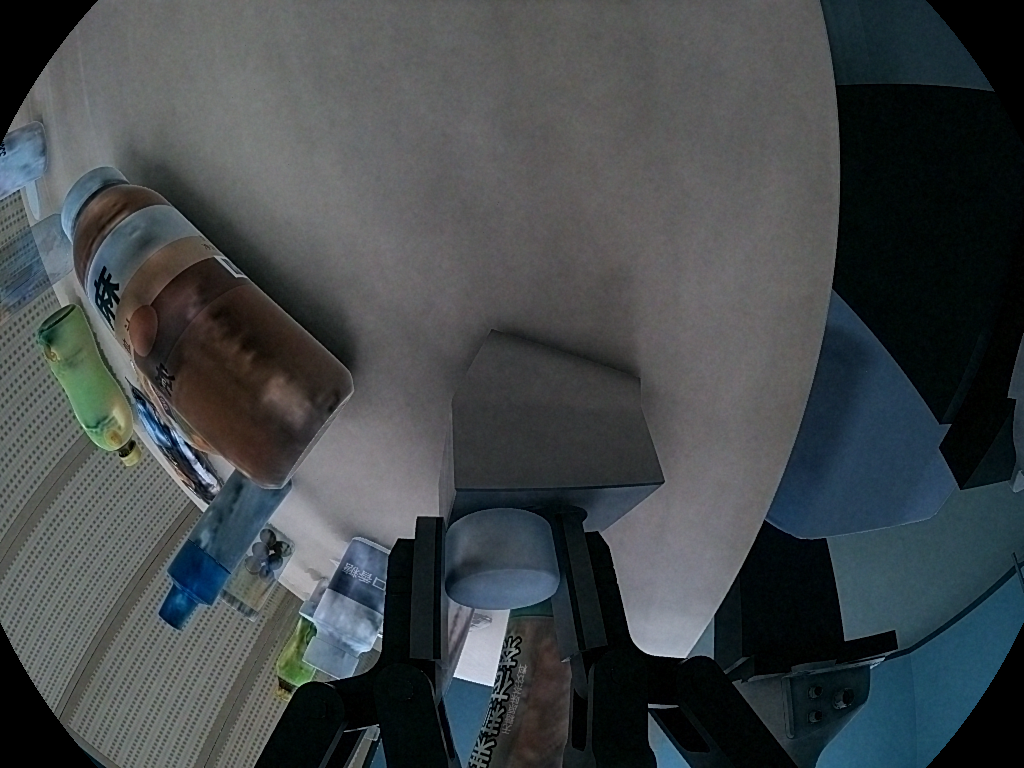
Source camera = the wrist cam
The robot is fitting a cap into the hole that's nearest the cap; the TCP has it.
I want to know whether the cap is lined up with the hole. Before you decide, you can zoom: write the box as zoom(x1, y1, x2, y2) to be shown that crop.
zoom(350, 340, 710, 700)
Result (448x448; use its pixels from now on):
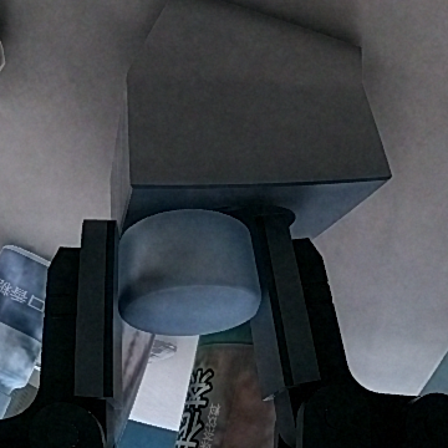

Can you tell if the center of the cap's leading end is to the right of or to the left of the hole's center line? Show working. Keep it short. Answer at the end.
Leading end at (185, 244), hole at (226, 229)
Gap along the axis ≈ 4.5 mm
Pushed straight in, it lands at (183, 225)
Its miss has a component of 42.4 px left
Scale that way ≈ 4.31 px/mm
Offset = 42.4 / 4.31 = 9.8 mm
Final answer: left

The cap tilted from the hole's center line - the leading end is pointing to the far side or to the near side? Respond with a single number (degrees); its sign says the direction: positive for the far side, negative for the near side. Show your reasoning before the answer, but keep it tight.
If it were straight, the cap would be seen about 74° from end-on
It's seen about 59° from end-on
Its back end leans 74 - 59 = 15° to the near side, so its leading end points to the far side
Final answer: 15

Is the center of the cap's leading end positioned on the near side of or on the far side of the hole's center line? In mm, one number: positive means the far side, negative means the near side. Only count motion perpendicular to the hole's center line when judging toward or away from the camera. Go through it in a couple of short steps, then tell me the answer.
Leading end at (185, 244), hole at (226, 229)
Gap along the axis ≈ 4.5 mm
Pushed straight in, it lands at (183, 225)
Its miss has a component of 8.7 px to the near side
Scale that way ≈ 1.25 px/mm
Offset = 8.7 / 1.25 = 7.0 mm
Final answer: -7.0
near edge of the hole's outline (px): (227, 206)
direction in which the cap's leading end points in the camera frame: [-0.09, -0.60, 0.80]
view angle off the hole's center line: 73°
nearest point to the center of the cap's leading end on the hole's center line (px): (229, 247)
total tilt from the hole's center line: 15°
